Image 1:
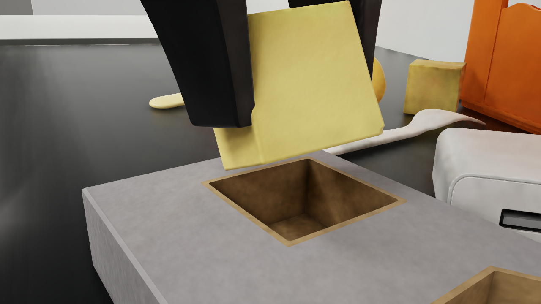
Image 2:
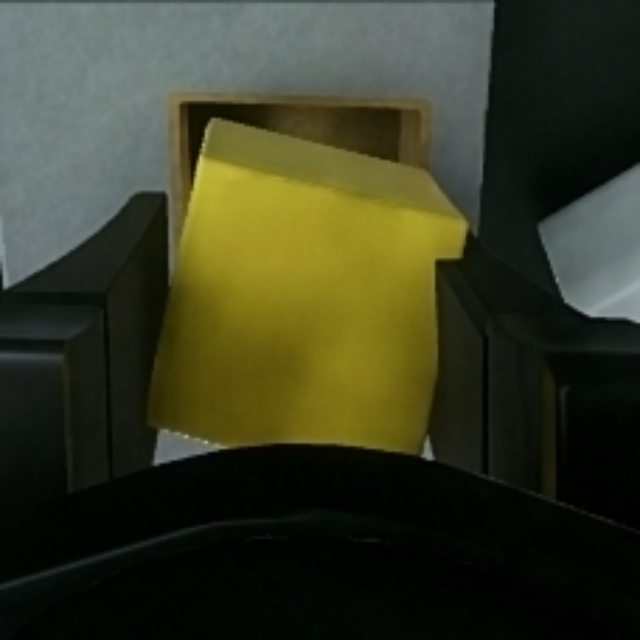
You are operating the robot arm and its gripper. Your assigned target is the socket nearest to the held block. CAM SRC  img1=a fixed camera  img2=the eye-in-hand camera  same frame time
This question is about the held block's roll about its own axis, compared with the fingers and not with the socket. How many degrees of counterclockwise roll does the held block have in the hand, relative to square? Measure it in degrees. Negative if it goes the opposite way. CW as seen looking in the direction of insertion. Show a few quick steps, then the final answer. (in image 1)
Across its leading end, its midline runs from (240, 168) to (351, 140)
Square in the fingers, that would run from (246, 167) to (344, 142)
So it's rolled about 13° clockwise
Answer: -13
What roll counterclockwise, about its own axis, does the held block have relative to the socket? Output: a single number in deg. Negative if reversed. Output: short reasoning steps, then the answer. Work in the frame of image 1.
Across its leading end, its midline runs from (240, 168) to (351, 140)
Matched to the socket, that would run from (245, 167) to (344, 142)
So it's rolled about 12° clockwise
Answer: -12
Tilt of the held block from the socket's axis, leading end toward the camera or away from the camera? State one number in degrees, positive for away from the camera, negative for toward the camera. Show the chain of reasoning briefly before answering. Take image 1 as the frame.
If it were straight, the held block would be seen about 69° from end-on
It's seen about 89° from end-on
Its tail end leans 89 - 69 = 20° away from the camera, so its leading end points toward the camera
Answer: -20
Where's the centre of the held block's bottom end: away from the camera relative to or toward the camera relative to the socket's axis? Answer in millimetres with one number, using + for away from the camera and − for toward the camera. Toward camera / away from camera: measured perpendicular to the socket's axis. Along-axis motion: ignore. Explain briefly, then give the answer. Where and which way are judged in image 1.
Image 1: leading end at (298, 153), socket at (300, 191)
Image 2: leading end at (296, 253), socket at (298, 206)
Let g be the gap along the axis, d the offset away from image 1's camera, and s the offset to the right in image 1
s ≈ -0.8 mm
In image 1 it looks 10.2 mm out along the axis: 0.9 g + 0.43 d = 10.2
In image 2 it looks 7.0 mm out along the axis: 0.61 g - 0.57 d + 0.55 s = 7.0
Solving: g = 11.6 mm, d = -0.6 mm
Answer: -0.6
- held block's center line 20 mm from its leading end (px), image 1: (281, 83)
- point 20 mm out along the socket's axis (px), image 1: (303, 124)
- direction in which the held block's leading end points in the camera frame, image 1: [0.24, 0.97, 0.00]
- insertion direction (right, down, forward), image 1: [-0.01, 0.94, 0.35]
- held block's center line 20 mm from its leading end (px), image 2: (301, 294)
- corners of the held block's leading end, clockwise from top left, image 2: (210, 115), (430, 167), (384, 396), (162, 339)
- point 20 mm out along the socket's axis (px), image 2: (304, 293)
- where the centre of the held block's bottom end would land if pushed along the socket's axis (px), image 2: (293, 205)
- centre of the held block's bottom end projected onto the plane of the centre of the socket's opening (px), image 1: (297, 192)
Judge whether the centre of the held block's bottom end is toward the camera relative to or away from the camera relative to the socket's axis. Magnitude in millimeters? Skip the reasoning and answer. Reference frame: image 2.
0.2 mm toward
